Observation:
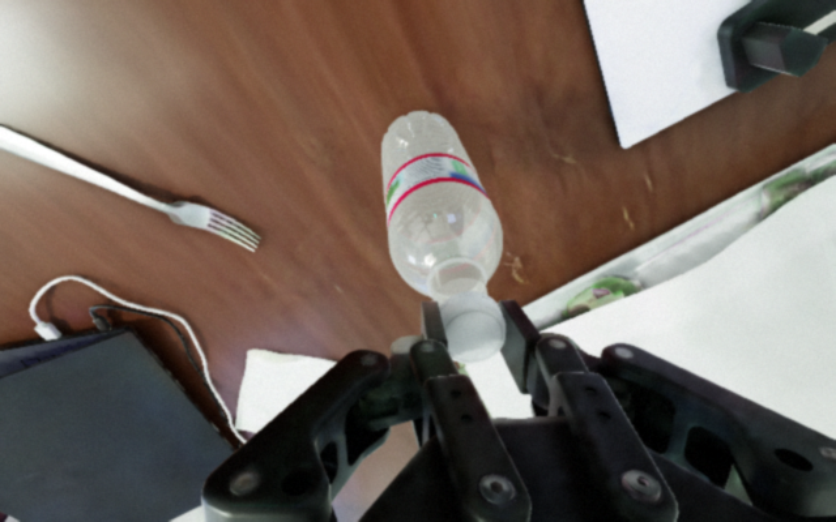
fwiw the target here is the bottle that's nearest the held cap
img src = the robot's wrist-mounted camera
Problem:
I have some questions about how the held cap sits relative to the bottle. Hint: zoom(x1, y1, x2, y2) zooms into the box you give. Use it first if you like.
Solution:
zoom(400, 240, 540, 380)
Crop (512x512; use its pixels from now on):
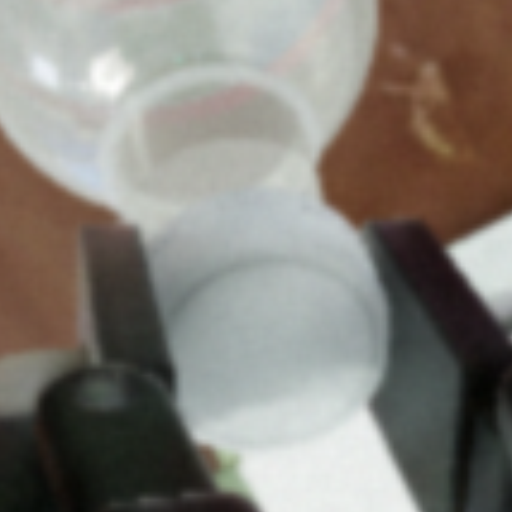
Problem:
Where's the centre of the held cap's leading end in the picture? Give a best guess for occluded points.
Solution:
(250, 297)
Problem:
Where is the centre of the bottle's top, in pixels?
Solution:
(225, 213)
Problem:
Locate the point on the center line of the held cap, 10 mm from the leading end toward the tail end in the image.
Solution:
(265, 345)
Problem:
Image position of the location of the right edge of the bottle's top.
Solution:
(322, 187)
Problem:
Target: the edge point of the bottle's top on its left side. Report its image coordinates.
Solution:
(130, 238)
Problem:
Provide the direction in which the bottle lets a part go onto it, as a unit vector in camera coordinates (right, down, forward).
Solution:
[-0.10, -0.59, 0.80]
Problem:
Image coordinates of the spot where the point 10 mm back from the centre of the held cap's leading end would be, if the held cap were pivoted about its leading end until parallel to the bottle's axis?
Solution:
(268, 362)
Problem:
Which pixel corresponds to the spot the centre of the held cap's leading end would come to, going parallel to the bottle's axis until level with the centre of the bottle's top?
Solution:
(223, 201)
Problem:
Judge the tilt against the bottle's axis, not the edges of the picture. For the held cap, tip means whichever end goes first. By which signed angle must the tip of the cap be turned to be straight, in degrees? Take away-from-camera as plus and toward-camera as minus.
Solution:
-14°
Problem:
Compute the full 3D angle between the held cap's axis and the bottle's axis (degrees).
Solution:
14
